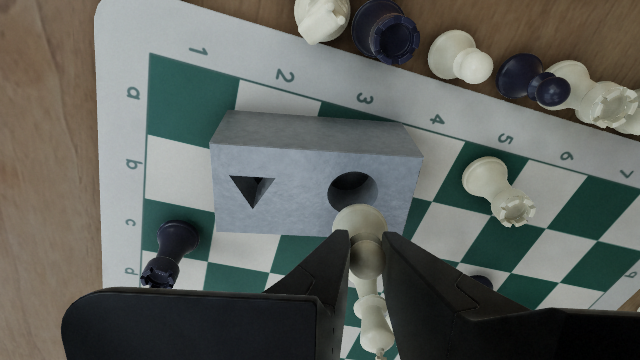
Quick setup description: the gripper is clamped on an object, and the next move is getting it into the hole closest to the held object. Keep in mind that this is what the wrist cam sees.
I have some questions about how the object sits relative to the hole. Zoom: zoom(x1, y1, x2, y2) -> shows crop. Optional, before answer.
zoom(200, 100, 460, 360)
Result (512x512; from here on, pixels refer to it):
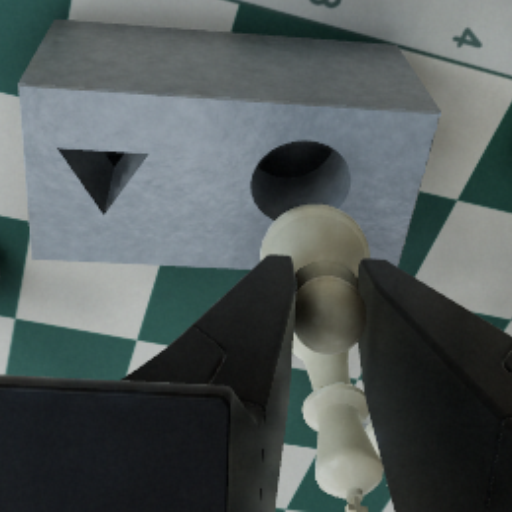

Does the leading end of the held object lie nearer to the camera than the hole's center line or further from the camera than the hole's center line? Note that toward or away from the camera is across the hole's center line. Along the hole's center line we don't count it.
further

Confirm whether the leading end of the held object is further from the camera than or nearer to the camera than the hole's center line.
further

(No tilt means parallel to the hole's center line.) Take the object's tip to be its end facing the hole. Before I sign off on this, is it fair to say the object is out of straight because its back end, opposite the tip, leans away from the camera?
No

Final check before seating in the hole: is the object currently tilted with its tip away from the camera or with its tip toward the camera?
It is tilted with its tip 19° away from the camera.
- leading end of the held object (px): (313,253)
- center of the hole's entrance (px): (300,184)
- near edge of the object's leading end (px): (302,203)
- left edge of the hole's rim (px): (251,195)
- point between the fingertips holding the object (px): (315,287)
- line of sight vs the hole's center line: 34 deg
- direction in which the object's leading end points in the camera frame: [0.03, -0.21, 0.98]
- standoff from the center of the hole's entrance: 18.7 mm
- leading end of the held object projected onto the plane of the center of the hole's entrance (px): (301,198)
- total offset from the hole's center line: 3.7 mm
